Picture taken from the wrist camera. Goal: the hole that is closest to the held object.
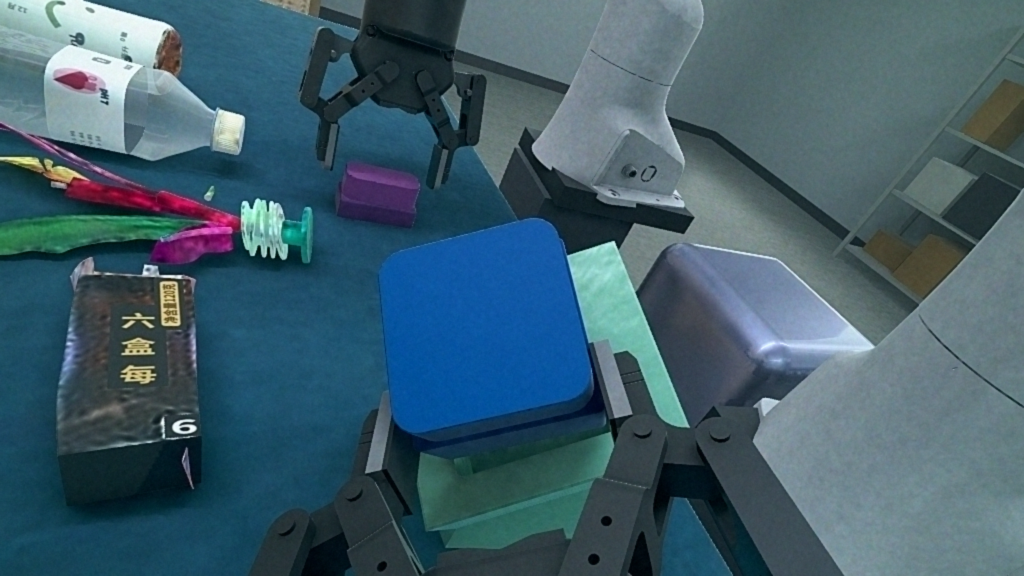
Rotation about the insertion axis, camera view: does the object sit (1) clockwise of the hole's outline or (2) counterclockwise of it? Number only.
1

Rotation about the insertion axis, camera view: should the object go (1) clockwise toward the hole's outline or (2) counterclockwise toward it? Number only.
2

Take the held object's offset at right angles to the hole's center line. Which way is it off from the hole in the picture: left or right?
Left

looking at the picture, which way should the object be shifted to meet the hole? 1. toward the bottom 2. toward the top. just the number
1
